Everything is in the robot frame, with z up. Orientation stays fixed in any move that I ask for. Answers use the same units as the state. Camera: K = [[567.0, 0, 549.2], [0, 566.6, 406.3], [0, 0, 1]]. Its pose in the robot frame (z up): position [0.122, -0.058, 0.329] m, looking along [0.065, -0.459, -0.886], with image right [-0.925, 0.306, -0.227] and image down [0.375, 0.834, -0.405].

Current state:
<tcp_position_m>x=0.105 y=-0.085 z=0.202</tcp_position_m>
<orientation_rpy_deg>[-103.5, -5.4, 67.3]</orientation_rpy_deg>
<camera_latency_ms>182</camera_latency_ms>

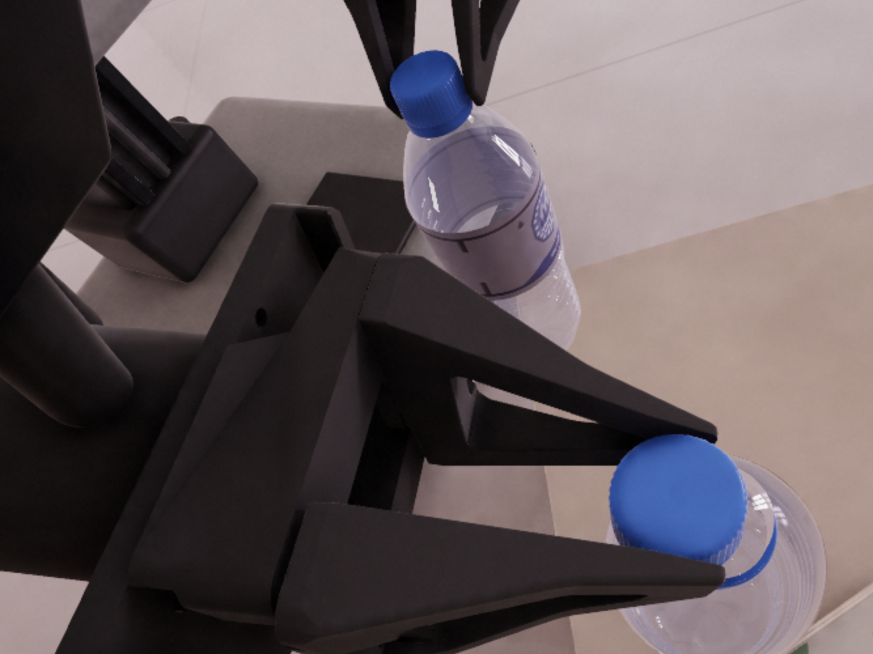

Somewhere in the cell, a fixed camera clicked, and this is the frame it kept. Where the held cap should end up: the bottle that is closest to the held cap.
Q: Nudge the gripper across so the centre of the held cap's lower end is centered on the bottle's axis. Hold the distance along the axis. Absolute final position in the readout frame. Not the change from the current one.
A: x=0.096 y=-0.083 z=0.202
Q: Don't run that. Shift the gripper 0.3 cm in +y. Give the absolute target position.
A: x=0.105 y=-0.082 z=0.202
